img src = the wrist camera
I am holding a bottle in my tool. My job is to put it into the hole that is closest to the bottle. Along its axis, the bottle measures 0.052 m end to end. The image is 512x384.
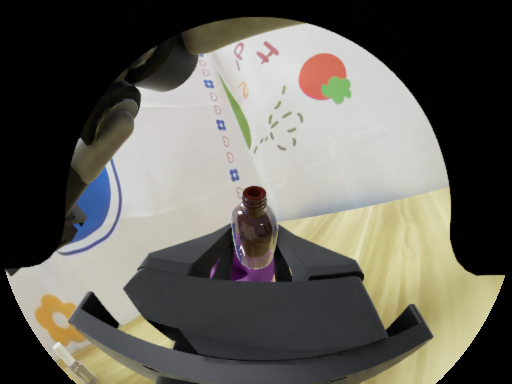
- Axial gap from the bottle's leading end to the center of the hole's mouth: 13.5 mm
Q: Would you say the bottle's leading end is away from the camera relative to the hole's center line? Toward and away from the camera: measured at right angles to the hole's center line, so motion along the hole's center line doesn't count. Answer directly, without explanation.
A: No
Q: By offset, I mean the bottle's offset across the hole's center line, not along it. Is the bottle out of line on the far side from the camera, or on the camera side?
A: On the camera side, 2.1 mm.
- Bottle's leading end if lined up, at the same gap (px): [229, 250]
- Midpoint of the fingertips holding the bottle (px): [254, 231]
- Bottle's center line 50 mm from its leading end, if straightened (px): [254, 188]
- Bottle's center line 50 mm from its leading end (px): [254, 196]
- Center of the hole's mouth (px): [231, 261]
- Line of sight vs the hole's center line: 39 degrees
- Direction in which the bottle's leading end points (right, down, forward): [-0.01, 0.79, 0.61]
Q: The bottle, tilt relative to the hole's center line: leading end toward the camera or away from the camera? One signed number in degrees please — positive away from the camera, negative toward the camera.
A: 8
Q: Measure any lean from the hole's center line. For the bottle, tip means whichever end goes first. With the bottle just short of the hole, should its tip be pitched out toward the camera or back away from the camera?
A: Out toward the camera
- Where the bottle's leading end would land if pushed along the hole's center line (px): [253, 262]
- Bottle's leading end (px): [254, 250]
